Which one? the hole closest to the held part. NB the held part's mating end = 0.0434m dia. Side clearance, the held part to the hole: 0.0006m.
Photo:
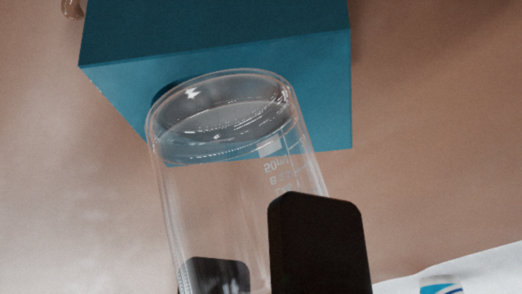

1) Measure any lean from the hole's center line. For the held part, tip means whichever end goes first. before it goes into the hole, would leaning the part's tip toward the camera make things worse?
yes
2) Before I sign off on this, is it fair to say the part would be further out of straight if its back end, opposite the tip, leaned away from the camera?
Yes
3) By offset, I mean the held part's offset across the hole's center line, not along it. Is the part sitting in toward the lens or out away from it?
in
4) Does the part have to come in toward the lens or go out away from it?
out
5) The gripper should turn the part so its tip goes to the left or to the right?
So the tip goes to the right.
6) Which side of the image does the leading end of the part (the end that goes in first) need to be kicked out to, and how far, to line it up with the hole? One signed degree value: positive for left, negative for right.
-14°
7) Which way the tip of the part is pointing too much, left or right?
It points too much to the left.
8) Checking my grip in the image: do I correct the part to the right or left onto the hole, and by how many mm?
Right, 1.2 mm
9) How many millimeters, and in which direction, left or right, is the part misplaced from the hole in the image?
1.2 mm, left
